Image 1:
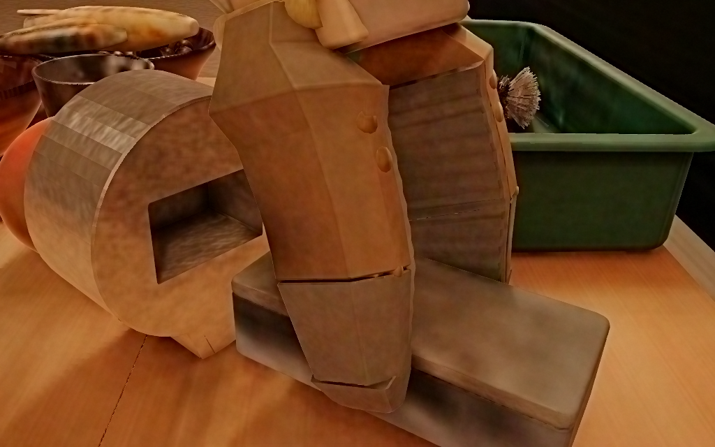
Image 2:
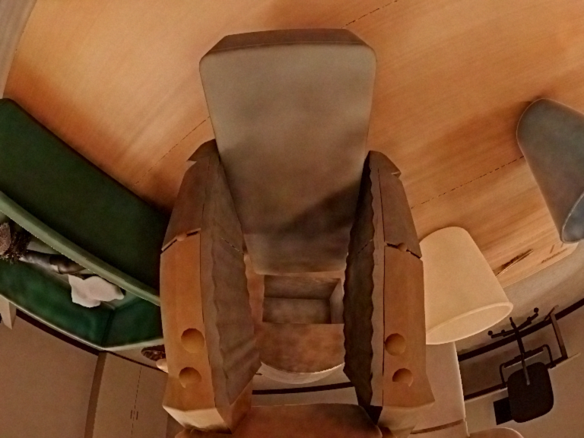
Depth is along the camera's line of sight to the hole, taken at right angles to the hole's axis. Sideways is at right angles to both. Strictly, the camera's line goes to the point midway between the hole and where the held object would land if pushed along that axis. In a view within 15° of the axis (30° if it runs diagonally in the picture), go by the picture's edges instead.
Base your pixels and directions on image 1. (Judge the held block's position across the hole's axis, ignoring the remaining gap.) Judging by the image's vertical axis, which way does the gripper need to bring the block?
Up
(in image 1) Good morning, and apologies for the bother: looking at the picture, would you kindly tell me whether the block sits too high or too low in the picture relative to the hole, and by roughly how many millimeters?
Too low, by 9.8 mm
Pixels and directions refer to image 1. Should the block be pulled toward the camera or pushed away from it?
pulled
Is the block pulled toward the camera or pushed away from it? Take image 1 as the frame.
pushed
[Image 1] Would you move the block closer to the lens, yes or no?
Yes
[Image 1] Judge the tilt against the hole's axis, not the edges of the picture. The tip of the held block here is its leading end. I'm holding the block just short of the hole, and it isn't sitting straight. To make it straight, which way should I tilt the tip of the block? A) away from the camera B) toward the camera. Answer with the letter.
A
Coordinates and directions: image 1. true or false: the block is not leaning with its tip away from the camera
true
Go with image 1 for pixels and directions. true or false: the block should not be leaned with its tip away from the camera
false
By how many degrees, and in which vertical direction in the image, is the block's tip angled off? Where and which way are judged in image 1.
6° down
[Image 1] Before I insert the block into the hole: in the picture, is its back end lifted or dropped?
Lifted
